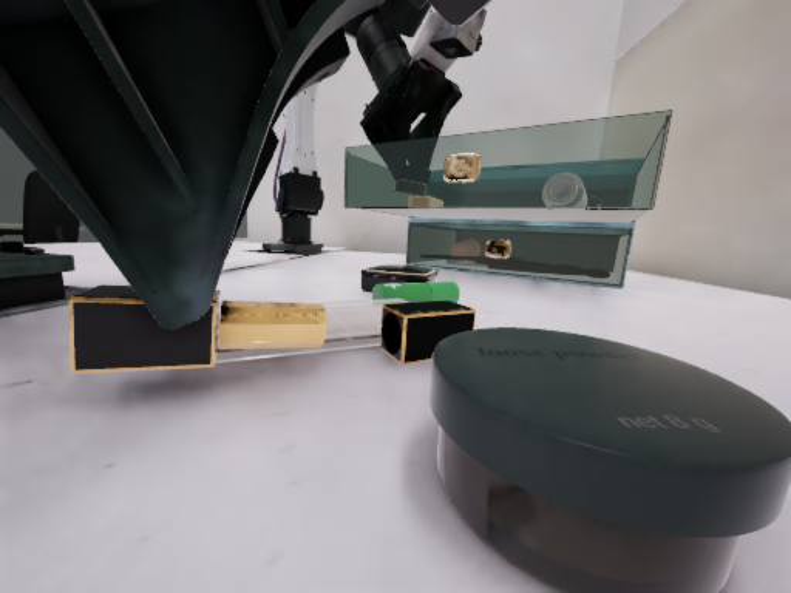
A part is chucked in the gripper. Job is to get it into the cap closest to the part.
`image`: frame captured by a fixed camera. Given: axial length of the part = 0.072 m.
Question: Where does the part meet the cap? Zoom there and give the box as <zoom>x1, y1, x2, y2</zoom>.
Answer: <zoom>170, 140, 480, 450</zoom>
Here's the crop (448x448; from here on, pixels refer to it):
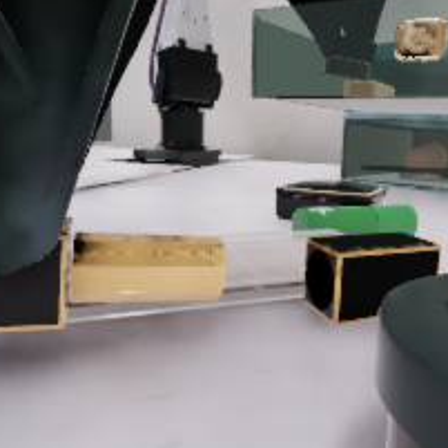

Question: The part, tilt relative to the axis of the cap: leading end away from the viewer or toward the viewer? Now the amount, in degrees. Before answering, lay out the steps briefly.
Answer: If it were straight, the part would be seen about 75° from end-on
It's seen about 77° from end-on
Its back end leans 77 - 75 = 2° away from the viewer, so its leading end points toward the viewer
Answer: 2° toward

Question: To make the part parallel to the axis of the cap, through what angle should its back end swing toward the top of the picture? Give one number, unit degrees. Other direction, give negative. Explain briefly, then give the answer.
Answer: Leading end at [218, 267]
30 mm back along its center line: [98, 267]
If it were straight, that would be at [98, 277]
The difference has a component of 10.2 px toward the top of the picture
At about 4.06 px/mm, that's 10.2 / 4.06 = 2.5 mm
Its back end leans asin(2.5 / 30) = 5° that way, so its leading end points toward the bottom of the picture
Answer: -5

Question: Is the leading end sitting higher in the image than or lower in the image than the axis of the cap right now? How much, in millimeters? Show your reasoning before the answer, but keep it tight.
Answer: Leading end at [218, 267], cap at [319, 279]
Gap along the axis ≈ 31.1 mm
Pushed straight in, it lands at [318, 259]
Its miss has a component of 20.0 px toward the top of the picture
Scale that way ≈ 3.28 px/mm
Offset = 20.0 / 3.28 = 6.1 mm
Answer: 6.1 mm higher

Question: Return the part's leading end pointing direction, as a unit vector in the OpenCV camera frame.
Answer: [0.90, 0.04, 0.44]
